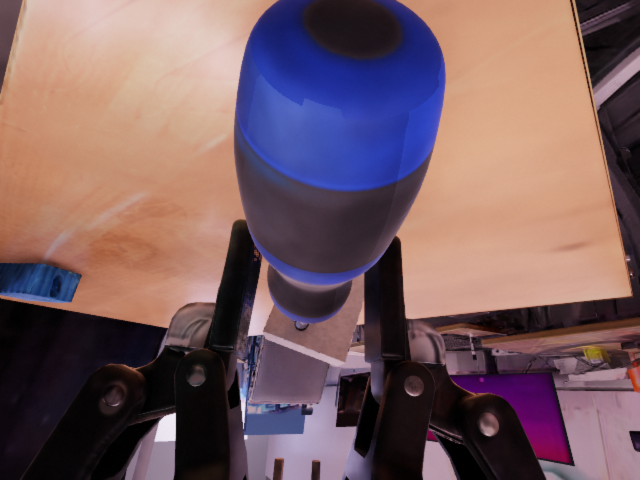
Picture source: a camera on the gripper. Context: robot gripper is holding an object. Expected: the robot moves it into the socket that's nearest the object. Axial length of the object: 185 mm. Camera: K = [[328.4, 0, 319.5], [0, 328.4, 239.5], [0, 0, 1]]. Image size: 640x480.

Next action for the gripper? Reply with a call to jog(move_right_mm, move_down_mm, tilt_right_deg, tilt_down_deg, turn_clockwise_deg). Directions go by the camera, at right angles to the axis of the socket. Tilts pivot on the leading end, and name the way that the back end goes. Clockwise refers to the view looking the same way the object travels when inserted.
jog(0.2, 0.4, 0, 1, 0)
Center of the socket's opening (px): (301, 323)
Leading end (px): (301, 322)
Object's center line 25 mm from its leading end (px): (303, 313)
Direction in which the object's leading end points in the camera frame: [-0.09, 0.44, 0.89]
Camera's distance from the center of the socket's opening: 21.6 cm
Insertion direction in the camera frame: [-0.10, 0.42, 0.90]
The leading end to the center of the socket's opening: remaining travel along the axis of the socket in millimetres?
Can't tell exactly from nearly end-on: roughly 0 to 15 mm. A look from the side would help.
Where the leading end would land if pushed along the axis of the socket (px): (301, 323)
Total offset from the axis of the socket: 0.5 mm
